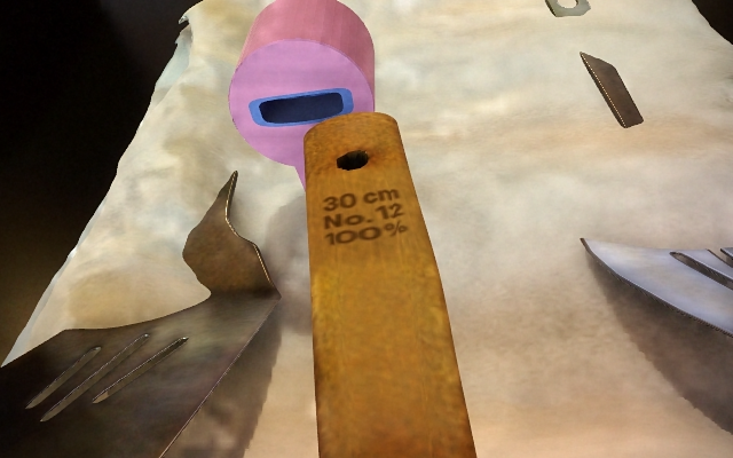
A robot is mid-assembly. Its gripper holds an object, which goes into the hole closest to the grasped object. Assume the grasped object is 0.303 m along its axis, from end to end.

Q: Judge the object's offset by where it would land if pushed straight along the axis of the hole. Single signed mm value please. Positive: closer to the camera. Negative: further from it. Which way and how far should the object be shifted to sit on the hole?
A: -8.9

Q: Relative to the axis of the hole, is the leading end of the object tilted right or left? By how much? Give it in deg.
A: left, 6°

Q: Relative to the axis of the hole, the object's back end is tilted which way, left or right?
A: right

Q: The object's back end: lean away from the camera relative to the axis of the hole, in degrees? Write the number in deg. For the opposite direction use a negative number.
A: -3

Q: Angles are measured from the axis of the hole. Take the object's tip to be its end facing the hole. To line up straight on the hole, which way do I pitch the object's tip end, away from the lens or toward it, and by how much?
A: Toward the lens, 3°

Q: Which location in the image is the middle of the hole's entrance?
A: (301, 109)

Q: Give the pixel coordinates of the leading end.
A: (349, 125)

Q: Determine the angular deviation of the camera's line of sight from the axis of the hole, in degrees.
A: 31°

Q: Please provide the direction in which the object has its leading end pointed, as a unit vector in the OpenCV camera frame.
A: [-0.10, -0.63, 0.77]

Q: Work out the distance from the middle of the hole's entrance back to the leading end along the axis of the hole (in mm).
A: 19.7 mm

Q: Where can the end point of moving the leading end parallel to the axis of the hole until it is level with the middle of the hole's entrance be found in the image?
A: (351, 85)
